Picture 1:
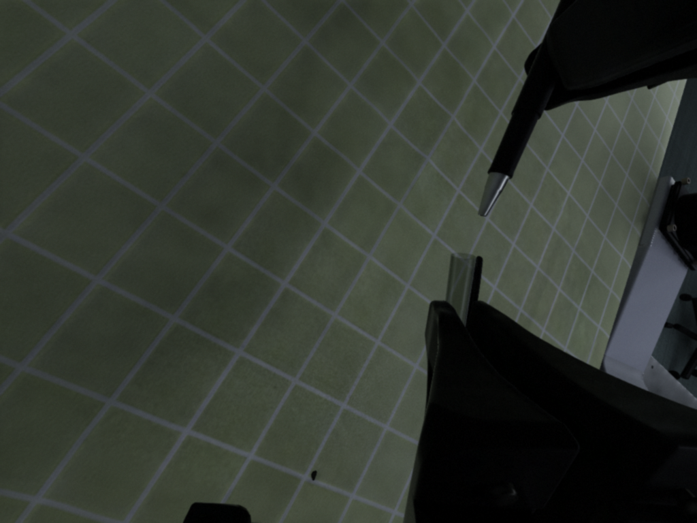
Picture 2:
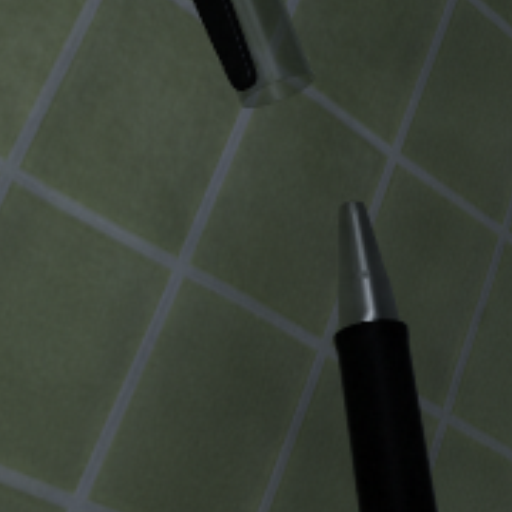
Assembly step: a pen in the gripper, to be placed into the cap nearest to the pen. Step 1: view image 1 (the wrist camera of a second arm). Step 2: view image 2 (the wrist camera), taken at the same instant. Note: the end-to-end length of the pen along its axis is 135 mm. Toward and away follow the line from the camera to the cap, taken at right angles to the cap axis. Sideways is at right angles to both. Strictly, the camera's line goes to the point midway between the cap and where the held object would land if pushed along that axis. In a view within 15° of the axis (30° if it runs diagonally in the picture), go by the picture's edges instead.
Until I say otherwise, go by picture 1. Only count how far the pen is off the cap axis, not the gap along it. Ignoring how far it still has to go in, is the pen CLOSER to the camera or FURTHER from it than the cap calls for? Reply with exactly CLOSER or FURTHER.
CLOSER

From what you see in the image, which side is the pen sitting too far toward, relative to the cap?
The right

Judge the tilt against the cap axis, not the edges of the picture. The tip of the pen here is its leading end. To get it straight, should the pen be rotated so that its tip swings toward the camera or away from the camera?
Away from the camera

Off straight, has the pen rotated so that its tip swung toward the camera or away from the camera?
Toward the camera

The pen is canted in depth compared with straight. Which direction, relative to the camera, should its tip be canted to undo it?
Away from the camera

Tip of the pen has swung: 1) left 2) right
1
